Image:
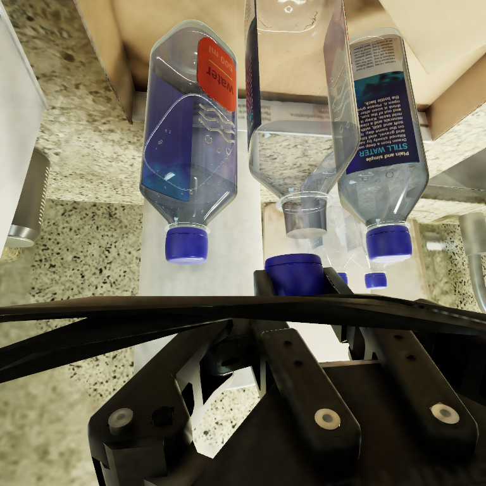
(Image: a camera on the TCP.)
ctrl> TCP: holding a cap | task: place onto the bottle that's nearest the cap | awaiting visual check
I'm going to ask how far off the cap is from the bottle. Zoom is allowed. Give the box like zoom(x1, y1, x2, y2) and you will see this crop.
zoom(220, 200, 350, 330)
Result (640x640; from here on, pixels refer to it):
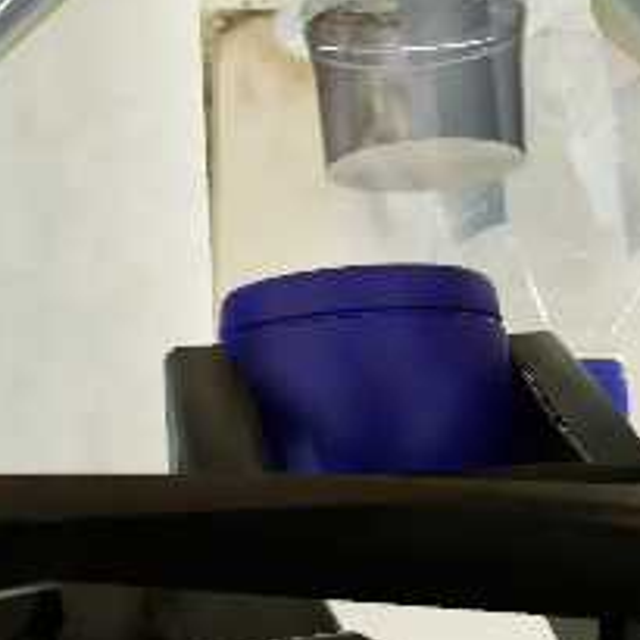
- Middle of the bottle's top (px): (424, 168)
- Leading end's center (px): (355, 290)
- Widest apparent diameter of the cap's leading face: 276 px
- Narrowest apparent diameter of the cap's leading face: 50 px
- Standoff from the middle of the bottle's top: 16.5 mm
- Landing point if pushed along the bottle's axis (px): (346, 143)
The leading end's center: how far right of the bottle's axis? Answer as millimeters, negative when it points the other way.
-8.5
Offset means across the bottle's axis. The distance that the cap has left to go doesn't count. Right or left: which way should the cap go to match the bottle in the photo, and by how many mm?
Right, 8.5 mm
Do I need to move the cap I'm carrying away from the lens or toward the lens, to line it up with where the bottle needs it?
I need to move it away from the lens.
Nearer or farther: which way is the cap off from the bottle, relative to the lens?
Nearer
